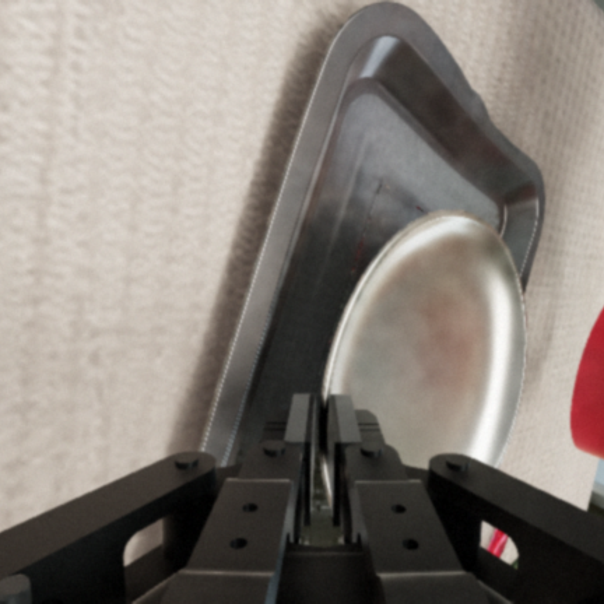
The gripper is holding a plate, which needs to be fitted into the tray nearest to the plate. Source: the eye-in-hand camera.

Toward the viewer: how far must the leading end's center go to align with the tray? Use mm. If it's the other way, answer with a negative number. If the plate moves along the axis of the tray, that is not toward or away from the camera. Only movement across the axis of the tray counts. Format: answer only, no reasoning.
-7.5
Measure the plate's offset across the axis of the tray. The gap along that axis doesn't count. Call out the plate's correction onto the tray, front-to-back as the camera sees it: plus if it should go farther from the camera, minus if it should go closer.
+7.5 mm
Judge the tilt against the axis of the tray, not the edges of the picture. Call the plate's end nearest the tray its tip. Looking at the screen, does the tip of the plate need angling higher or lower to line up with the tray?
Higher
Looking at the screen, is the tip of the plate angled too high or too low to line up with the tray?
Too low
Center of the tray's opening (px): (401, 369)
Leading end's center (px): (422, 378)
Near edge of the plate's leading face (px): (339, 347)
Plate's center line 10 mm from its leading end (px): (442, 384)
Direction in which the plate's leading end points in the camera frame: [-0.69, -0.11, 0.72]
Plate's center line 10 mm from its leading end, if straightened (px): (442, 386)
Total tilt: 5°
